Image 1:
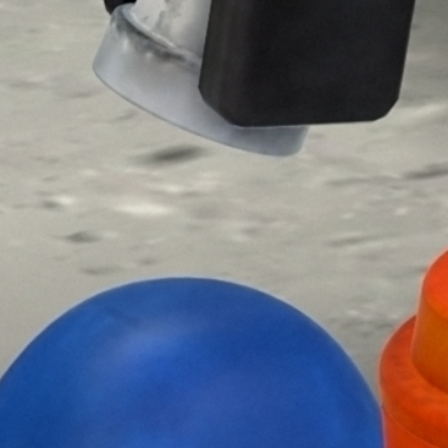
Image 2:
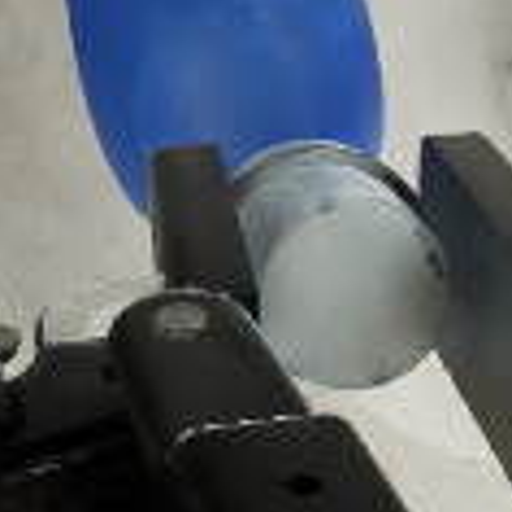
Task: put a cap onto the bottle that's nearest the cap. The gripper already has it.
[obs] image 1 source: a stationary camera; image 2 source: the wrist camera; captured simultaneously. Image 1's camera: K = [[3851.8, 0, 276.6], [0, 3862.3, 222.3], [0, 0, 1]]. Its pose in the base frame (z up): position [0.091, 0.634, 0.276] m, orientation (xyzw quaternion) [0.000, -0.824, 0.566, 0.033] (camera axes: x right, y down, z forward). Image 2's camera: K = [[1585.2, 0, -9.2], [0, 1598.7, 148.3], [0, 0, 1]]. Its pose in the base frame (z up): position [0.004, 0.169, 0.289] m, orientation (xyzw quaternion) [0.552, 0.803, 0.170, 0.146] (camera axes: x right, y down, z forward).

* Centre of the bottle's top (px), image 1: (172, 295)
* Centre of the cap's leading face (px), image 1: (195, 108)
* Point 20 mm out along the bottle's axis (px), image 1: (180, 131)
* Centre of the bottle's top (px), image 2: (249, 157)
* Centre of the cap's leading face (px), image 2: (307, 253)
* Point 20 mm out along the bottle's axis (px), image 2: (266, 234)
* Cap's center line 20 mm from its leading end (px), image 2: (344, 286)
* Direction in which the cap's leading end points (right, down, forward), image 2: [0.01, -0.10, 0.99]
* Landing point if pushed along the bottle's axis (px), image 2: (281, 157)
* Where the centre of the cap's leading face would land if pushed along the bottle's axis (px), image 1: (185, 307)

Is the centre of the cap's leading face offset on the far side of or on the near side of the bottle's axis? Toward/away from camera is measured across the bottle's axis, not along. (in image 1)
Near side

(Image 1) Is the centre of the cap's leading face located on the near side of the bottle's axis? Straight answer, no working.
Yes

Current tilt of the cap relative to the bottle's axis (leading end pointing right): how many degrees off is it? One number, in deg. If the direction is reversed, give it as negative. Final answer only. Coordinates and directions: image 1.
-19.3

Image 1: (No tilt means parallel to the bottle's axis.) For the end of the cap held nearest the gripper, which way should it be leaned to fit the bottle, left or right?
left

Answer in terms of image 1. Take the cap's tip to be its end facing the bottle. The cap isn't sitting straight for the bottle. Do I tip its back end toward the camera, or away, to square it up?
Toward

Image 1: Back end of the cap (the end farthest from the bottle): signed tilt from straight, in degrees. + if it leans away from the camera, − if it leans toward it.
5.9°

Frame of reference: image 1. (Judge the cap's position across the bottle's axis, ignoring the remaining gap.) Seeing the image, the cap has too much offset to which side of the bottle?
The right

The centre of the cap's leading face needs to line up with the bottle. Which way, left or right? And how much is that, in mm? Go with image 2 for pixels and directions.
Left, 4 mm

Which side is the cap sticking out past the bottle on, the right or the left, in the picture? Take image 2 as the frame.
right

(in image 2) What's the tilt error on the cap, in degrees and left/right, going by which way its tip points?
7.5° left

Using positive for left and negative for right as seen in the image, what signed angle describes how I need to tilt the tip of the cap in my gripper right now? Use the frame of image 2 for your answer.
-7.5°
